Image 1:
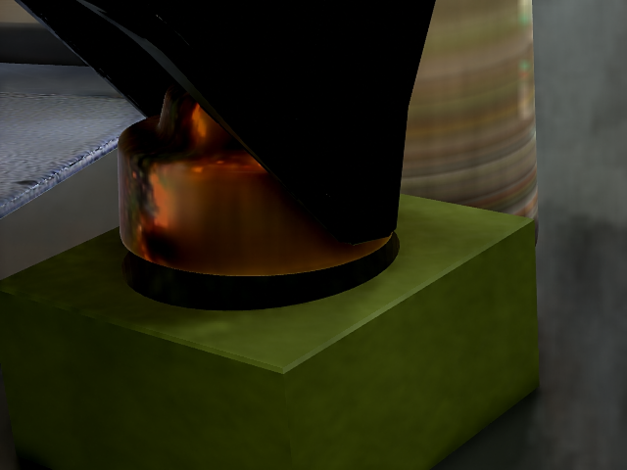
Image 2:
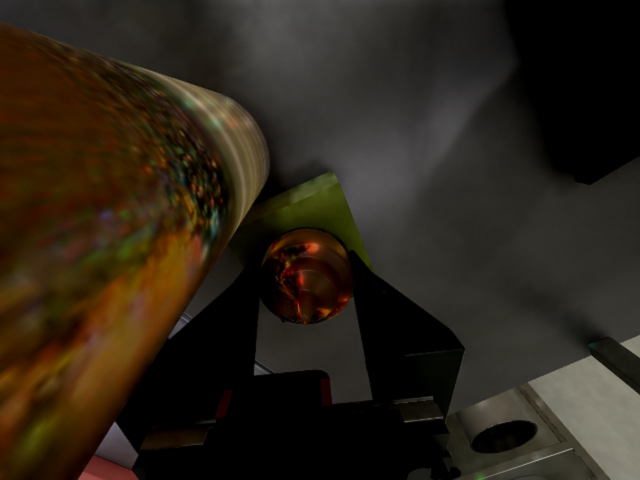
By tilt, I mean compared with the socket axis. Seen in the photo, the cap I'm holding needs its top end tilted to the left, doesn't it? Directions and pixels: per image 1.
Yes

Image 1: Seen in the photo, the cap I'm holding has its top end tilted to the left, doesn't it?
No

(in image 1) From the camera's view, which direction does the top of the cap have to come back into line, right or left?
Left

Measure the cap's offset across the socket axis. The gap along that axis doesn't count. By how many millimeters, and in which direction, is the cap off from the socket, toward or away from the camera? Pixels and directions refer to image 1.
1.2 mm away from the camera

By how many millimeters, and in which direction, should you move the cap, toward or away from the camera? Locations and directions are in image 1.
1.2 mm toward the camera

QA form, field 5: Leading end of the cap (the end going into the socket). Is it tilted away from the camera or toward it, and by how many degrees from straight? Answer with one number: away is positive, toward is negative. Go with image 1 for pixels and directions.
-2.5°

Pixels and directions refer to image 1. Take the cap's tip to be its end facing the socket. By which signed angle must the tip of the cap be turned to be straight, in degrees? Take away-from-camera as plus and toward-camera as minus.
+2.5°

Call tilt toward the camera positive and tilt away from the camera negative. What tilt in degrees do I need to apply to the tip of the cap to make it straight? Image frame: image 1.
-2.5°
